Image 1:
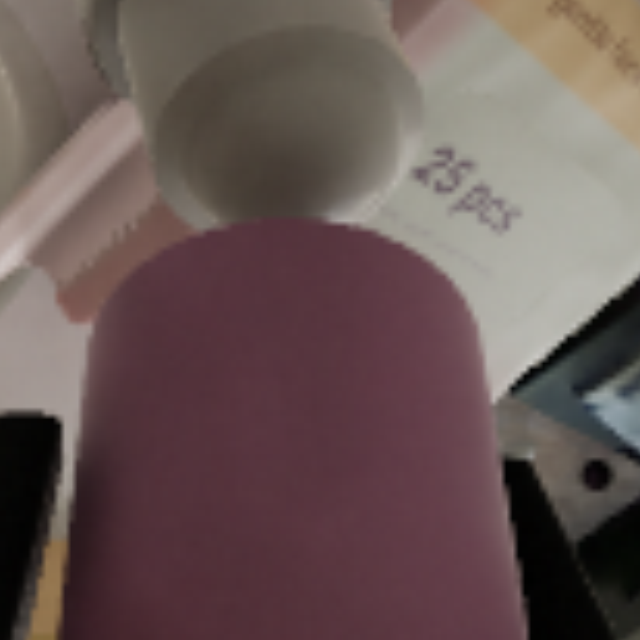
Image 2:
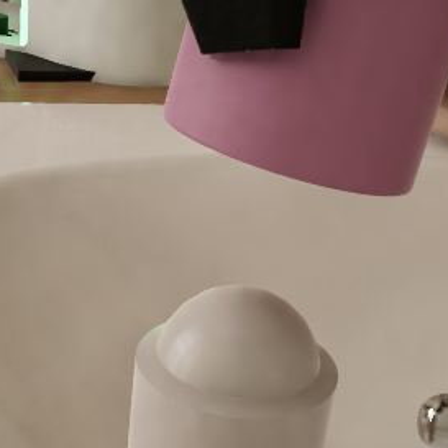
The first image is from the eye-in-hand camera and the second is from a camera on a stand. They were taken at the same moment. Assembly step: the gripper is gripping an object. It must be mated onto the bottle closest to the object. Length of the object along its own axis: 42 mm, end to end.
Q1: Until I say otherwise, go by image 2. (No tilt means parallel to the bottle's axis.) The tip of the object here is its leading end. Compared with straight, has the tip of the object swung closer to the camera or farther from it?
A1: closer
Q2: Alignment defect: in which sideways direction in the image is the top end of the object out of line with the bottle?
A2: Right
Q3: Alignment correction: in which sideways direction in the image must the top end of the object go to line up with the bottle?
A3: Left
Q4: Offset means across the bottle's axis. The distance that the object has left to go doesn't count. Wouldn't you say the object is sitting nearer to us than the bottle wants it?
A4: No
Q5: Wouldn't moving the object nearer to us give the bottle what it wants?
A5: Yes
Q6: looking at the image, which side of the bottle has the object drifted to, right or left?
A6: right
